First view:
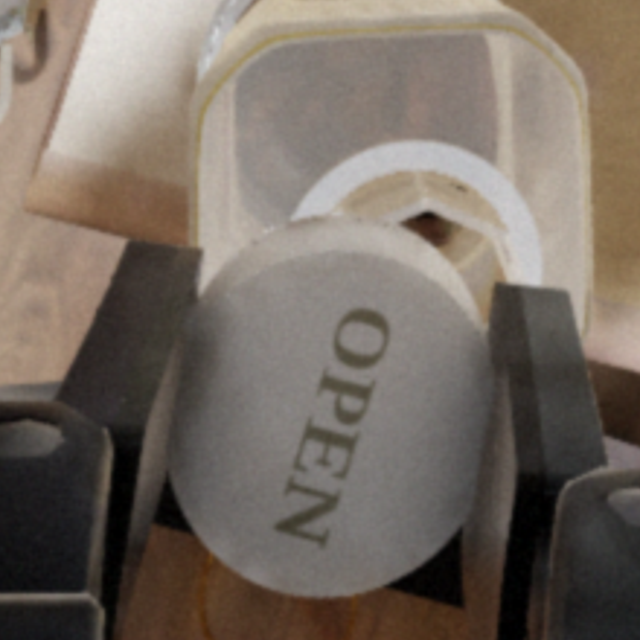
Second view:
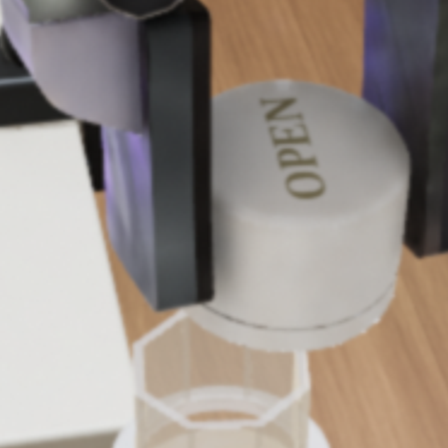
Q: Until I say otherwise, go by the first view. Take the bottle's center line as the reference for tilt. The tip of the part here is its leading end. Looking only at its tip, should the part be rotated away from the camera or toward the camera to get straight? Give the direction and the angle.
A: Toward the camera, 4°
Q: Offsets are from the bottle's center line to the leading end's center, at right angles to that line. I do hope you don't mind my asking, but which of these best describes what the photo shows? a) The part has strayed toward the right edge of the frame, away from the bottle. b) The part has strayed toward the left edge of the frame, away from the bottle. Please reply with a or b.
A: b
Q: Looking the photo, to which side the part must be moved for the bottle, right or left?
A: Right
